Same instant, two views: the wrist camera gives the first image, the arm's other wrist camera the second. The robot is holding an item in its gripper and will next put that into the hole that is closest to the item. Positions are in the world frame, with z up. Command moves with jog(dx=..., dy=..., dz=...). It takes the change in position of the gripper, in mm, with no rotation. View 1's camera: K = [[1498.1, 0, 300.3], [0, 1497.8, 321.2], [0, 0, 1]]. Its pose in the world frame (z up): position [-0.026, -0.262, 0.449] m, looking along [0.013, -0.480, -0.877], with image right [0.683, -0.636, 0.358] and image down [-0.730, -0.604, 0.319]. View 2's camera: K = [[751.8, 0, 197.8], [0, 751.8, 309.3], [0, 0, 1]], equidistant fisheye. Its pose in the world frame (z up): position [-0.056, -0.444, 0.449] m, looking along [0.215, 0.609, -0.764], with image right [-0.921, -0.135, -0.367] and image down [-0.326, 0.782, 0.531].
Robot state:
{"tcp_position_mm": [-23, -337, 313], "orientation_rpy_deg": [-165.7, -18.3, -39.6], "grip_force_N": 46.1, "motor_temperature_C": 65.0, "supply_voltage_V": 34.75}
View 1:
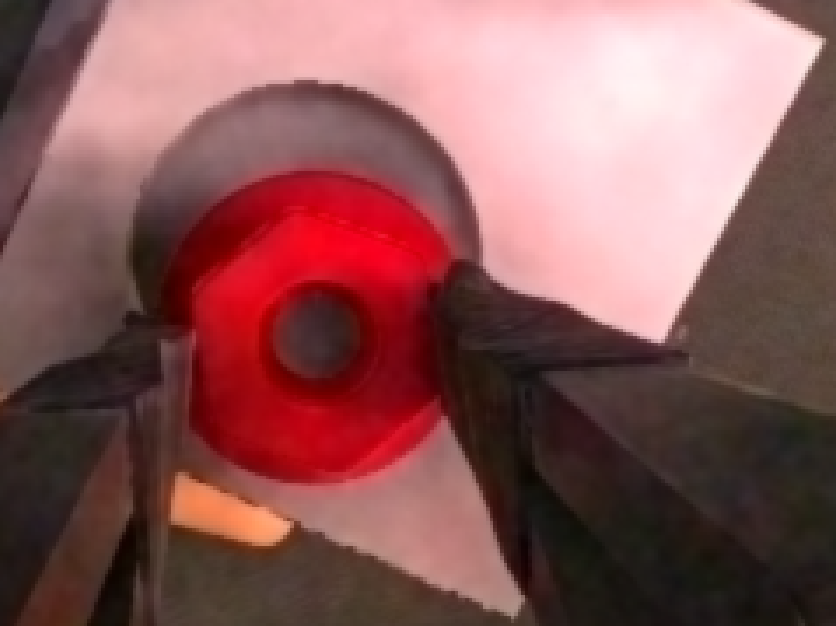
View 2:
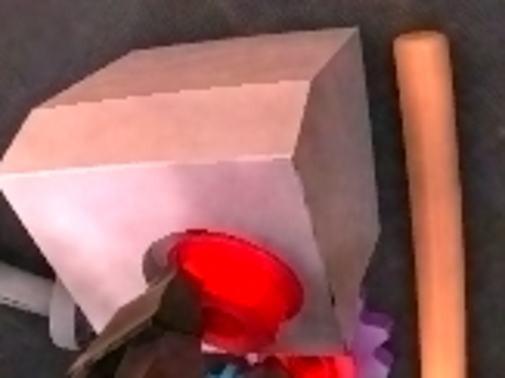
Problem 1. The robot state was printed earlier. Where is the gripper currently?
[-23, -337, 313]
